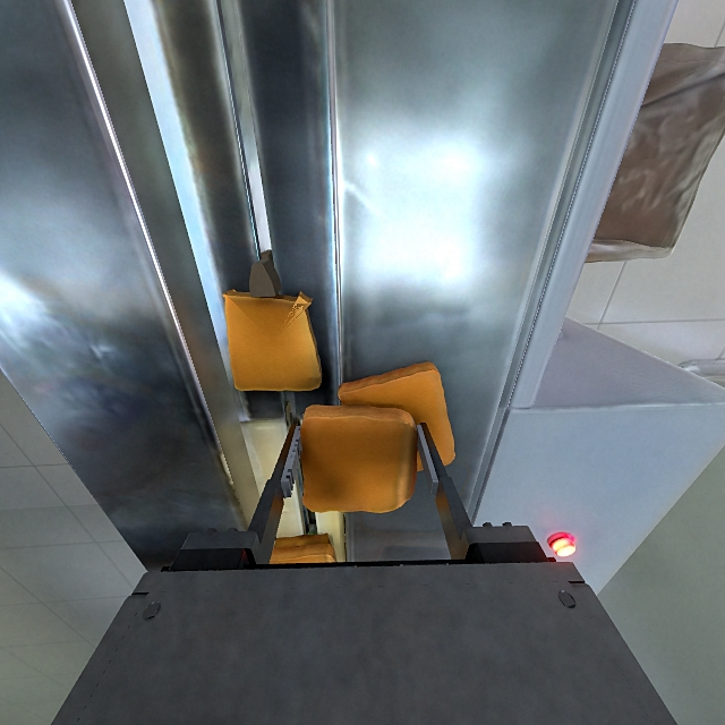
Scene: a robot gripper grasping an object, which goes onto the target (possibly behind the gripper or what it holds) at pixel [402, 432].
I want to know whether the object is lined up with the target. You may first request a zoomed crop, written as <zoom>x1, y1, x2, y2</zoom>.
<zoom>210, 290, 560, 640</zoom>
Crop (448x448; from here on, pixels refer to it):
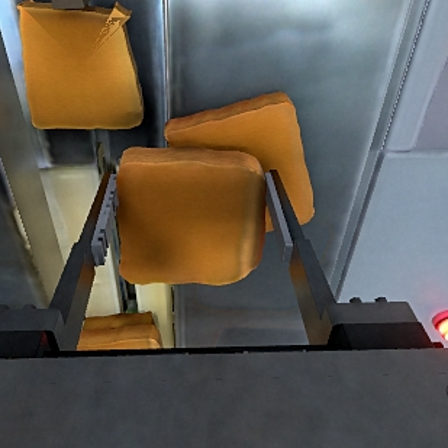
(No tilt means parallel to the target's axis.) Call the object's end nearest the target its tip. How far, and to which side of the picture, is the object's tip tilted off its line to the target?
2° to the right
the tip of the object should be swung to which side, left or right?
left
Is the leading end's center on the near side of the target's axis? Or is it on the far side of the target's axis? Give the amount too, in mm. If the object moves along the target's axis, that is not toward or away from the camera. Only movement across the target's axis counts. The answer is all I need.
11.1 mm to the far side
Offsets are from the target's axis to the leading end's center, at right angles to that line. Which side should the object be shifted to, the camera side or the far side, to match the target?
The camera side, 11.1 mm.
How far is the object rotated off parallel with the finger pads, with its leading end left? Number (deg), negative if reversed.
0
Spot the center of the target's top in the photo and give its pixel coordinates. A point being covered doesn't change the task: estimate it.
(247,182)
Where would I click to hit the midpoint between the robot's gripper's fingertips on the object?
(191,180)
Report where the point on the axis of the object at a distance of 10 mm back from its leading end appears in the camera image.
(191,226)
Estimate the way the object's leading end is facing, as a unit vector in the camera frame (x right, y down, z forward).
[-0.02, -0.48, 0.88]
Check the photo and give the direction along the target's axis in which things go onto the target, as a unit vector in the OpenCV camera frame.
[-0.05, -0.47, 0.88]
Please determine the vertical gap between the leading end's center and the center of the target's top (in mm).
5.0
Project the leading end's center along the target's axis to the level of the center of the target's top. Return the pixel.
(191,205)
